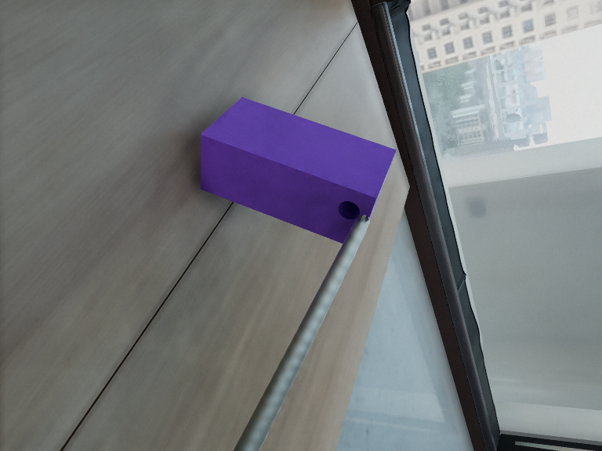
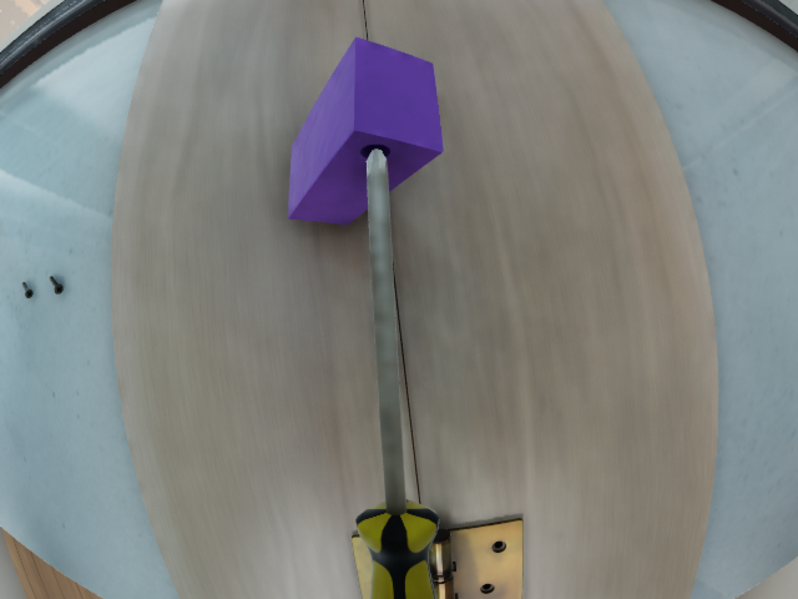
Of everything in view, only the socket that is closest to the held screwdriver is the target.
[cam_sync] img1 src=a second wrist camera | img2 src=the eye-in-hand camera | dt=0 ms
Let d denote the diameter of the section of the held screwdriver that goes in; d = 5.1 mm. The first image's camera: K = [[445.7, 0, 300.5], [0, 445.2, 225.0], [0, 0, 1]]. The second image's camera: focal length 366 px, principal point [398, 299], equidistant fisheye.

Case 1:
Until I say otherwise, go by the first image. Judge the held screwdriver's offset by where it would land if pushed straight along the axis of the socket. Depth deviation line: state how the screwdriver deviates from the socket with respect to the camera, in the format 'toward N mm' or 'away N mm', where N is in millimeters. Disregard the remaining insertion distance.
toward 4 mm
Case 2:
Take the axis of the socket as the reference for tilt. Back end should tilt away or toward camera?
toward
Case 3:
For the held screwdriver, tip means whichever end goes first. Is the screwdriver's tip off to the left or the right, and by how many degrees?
The right, 3°
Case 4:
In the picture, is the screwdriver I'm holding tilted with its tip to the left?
No
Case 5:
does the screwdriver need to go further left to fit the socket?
yes
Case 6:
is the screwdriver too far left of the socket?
no
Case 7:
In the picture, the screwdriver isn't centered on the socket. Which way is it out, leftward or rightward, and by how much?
Rightward, 6 mm
